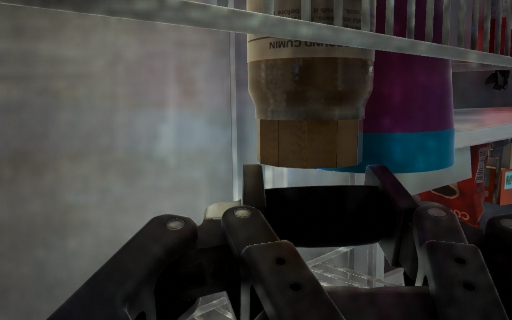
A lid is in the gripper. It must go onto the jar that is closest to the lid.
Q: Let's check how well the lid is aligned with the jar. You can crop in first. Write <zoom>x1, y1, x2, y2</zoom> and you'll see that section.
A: <zoom>180, 30, 430, 280</zoom>
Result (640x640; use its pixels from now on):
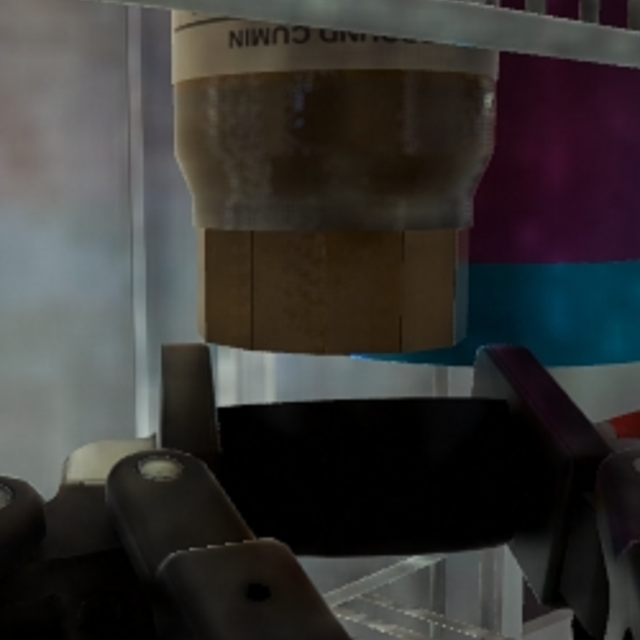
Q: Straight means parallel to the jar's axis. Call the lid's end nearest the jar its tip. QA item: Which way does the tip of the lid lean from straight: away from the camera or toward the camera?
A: The tip leans 15° away from the camera.
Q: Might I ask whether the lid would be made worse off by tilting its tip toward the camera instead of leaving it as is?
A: No
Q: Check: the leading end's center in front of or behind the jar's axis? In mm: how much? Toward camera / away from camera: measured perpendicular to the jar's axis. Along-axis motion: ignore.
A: Can't tell exactly from this view: probably between 6.0 mm in front and 5.0 mm behind. A closer look or another angle would help.
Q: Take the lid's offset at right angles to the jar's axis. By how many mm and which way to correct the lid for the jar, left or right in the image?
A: 3.0 mm left
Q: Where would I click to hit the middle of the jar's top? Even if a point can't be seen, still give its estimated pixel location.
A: [331, 335]
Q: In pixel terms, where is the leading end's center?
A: [351, 406]
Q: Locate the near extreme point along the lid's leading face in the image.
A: [350, 398]
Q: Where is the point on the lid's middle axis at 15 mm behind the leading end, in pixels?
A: [355, 511]
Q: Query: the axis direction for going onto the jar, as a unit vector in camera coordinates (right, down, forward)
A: [-0.01, -0.99, -0.15]
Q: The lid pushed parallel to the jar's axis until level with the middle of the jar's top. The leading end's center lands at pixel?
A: [352, 336]
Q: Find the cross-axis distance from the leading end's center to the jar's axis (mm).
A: 3.0 mm
